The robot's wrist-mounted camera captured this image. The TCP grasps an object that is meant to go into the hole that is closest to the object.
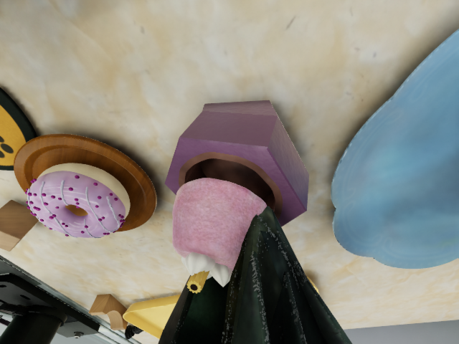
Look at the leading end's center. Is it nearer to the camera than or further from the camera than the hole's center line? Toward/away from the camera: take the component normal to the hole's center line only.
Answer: nearer
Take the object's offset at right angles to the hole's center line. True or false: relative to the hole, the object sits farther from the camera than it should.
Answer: False
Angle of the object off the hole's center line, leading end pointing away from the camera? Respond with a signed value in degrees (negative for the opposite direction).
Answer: -8
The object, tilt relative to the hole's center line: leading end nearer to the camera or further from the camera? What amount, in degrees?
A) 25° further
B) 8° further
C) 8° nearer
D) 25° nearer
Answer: C
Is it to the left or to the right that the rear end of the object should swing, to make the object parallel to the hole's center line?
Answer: left
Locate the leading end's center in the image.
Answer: (224, 204)
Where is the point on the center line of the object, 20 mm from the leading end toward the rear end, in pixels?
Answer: (214, 236)
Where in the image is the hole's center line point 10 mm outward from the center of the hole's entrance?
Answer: (222, 208)
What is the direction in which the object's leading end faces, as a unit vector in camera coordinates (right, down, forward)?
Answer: [0.23, -0.78, 0.57]
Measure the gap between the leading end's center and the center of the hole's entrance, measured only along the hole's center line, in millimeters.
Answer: 8.7
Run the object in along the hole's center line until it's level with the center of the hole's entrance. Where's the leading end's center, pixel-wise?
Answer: (228, 193)
